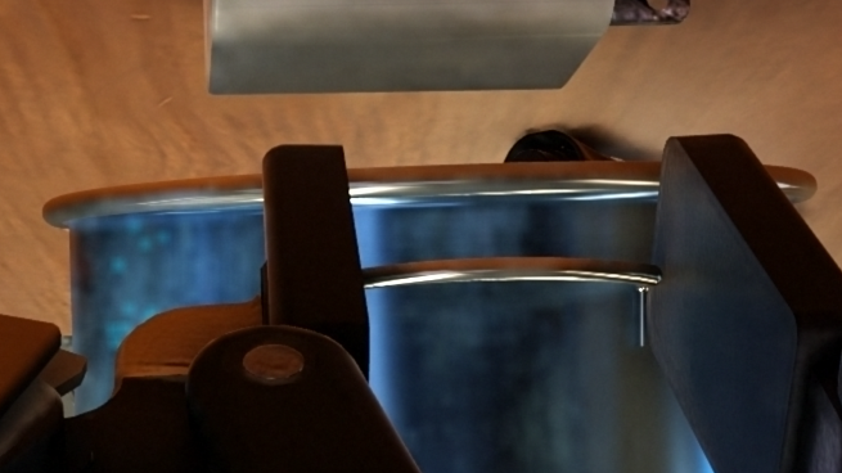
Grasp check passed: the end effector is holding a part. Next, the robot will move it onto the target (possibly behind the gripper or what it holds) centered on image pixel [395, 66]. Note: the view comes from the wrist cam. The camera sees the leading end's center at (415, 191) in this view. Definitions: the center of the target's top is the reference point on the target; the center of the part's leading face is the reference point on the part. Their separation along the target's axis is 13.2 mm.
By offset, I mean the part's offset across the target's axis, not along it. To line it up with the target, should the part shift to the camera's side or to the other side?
the camera's side
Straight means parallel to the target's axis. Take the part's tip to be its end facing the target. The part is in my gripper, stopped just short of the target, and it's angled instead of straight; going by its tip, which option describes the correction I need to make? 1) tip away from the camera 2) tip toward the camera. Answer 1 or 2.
1
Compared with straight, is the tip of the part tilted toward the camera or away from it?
The tip is tilted 9° toward the camera.
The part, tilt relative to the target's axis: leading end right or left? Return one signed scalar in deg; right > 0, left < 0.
1
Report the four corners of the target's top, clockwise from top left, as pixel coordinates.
(206, 33), (617, 26), (562, 96), (203, 102)
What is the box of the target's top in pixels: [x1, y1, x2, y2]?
[203, 26, 617, 102]
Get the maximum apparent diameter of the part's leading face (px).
775
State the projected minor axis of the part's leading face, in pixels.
47
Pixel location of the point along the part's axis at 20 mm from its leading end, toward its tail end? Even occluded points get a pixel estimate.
(420, 345)
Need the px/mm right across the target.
8.1
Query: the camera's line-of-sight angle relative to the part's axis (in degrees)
87
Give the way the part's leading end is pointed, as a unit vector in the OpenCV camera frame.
[-0.03, -1.00, 0.06]
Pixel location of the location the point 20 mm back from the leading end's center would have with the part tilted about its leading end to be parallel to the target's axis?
(422, 344)
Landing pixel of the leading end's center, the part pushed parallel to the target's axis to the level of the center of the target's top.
(410, 92)
